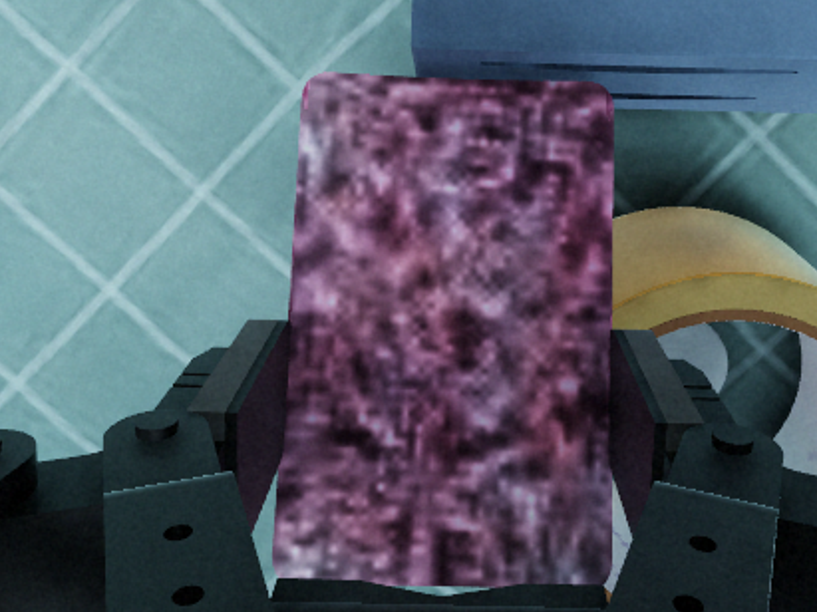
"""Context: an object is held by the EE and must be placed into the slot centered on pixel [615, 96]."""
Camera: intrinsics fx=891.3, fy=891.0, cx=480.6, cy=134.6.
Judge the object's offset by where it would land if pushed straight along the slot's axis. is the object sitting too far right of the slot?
no

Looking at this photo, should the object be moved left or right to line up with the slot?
It should be moved right.

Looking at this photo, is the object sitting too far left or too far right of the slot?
It's sitting too far left.

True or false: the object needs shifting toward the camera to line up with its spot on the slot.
False
